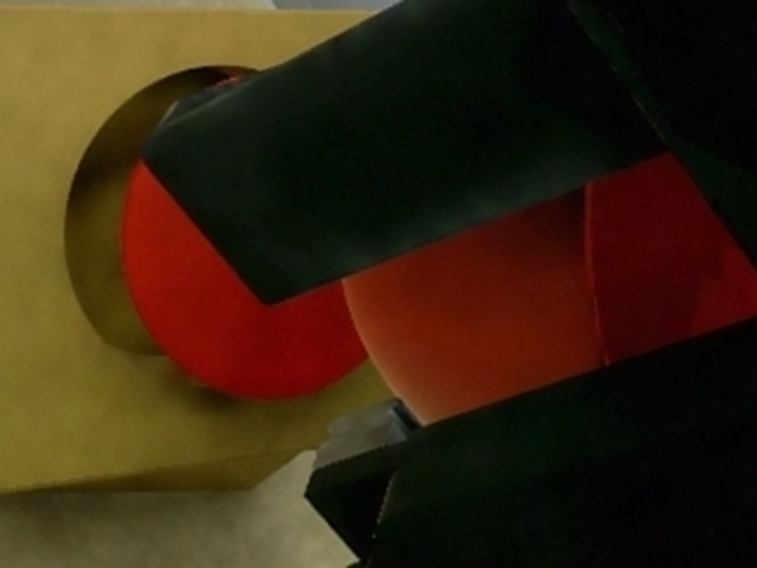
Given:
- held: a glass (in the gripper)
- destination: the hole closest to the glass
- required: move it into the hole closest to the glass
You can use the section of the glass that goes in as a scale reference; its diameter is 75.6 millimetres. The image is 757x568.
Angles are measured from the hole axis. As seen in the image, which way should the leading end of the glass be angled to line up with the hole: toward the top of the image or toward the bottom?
top

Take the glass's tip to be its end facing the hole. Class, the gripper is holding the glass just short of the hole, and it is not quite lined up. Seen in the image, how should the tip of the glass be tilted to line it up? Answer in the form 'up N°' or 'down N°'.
up 6°

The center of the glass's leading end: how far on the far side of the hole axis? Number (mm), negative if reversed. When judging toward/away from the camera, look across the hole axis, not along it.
+7.9

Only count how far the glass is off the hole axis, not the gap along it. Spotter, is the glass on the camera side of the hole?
No

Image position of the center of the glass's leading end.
(273, 233)

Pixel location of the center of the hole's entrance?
(221, 225)

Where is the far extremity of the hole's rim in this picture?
(356, 269)

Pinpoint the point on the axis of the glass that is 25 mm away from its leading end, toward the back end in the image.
(321, 236)

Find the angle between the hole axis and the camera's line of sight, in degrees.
22

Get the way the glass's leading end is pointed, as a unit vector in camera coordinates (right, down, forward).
[-0.43, 0.11, 0.89]

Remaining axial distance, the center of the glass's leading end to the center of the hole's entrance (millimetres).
12.6 mm

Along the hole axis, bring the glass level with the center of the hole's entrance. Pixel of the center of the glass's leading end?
(252, 227)

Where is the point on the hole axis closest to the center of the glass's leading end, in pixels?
(241, 231)
